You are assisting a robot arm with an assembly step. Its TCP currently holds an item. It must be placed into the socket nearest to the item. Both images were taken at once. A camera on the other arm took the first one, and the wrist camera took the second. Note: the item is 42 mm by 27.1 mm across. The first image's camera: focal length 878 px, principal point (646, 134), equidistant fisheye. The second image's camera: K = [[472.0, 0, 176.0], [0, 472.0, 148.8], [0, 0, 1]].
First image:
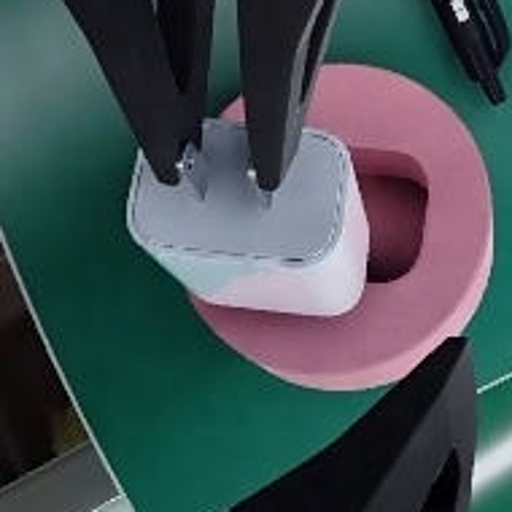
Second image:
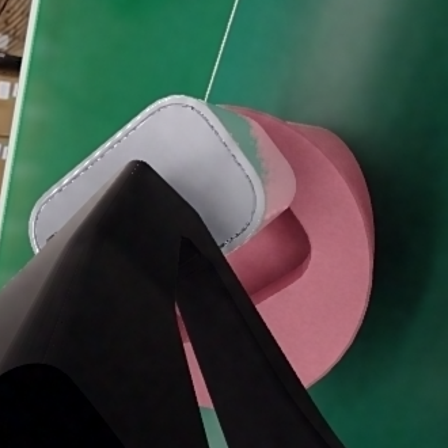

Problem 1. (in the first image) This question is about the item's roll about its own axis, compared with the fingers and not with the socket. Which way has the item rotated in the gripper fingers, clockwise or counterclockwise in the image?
Counterclockwise
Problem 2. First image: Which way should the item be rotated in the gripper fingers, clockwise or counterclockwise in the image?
Clockwise
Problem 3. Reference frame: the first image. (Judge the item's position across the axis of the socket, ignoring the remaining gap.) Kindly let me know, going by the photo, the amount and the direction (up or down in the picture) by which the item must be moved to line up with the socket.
Up, 12.5 mm
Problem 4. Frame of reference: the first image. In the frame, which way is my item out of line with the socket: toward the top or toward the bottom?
bottom
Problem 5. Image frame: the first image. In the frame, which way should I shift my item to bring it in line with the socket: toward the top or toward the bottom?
top
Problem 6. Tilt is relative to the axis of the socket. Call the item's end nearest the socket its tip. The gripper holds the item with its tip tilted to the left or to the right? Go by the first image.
The tip is tilted to the left.
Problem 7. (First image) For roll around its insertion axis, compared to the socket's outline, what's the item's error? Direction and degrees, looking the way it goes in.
Counterclockwise 1.6°
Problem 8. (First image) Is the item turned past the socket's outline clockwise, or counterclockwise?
counterclockwise
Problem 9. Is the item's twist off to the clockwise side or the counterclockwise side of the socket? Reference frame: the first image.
counterclockwise
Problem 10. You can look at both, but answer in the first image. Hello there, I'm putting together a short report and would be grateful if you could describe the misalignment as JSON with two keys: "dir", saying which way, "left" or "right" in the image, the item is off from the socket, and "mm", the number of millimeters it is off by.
{"dir": "left", "mm": 9.3}
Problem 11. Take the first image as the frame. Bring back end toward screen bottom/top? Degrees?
Toward screen top, 1.5°
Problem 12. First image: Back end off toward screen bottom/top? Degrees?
Toward screen bottom, 1.5°
